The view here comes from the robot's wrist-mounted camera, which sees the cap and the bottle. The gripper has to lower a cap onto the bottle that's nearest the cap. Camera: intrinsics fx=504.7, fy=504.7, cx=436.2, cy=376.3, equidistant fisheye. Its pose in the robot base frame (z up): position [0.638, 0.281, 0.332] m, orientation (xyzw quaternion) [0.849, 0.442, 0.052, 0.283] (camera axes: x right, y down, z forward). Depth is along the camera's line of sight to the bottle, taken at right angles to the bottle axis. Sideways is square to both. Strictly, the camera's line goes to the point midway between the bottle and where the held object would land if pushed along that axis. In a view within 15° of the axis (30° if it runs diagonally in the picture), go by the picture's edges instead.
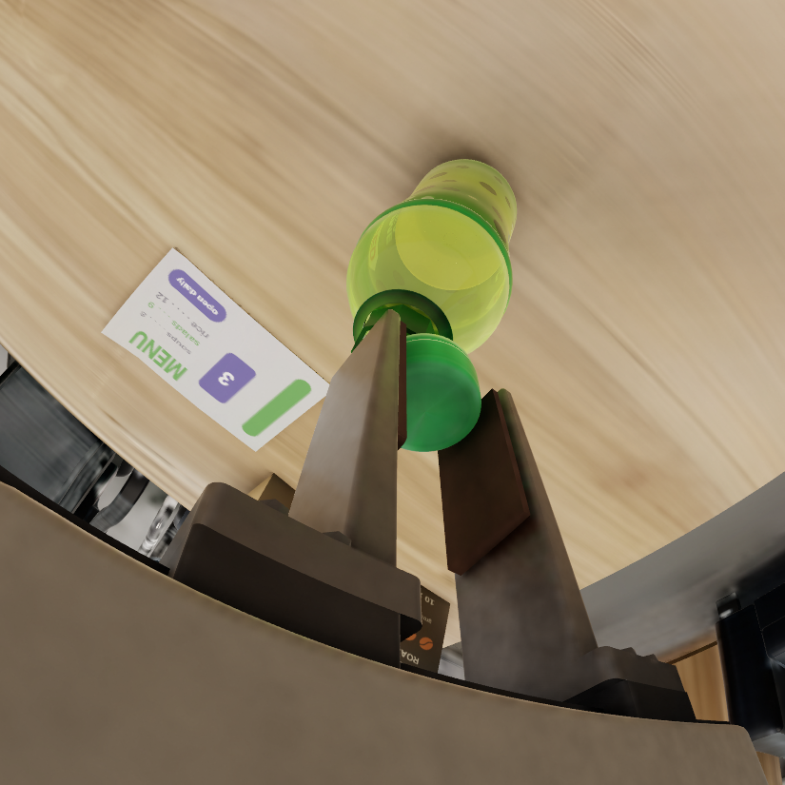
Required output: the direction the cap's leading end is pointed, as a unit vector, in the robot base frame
[-0.13, -0.18, -0.97]

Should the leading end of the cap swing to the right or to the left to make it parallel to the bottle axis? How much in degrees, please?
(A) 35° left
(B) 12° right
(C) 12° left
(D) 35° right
B

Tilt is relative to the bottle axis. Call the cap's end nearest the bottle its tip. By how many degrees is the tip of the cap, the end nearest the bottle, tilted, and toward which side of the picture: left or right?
12° to the left

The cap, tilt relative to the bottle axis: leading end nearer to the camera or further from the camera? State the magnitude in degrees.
5° further

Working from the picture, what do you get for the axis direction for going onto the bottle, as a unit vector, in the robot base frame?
[0.00, 0.00, -1.00]

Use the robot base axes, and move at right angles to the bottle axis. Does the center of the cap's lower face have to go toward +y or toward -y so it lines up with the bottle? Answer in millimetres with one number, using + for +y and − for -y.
-6.8

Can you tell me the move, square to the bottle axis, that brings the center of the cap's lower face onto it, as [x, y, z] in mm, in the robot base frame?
[-8.3, -6.8, 0.0]

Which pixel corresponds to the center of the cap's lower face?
(422, 379)

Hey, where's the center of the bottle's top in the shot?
(391, 358)

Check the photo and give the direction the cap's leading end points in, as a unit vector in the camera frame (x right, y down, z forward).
[-0.06, -0.53, 0.85]

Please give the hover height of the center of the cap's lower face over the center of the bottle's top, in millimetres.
6.0

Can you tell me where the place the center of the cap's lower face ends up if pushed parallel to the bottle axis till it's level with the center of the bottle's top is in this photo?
(426, 368)

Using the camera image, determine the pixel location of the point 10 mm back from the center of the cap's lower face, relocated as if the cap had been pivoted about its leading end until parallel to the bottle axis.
(415, 399)
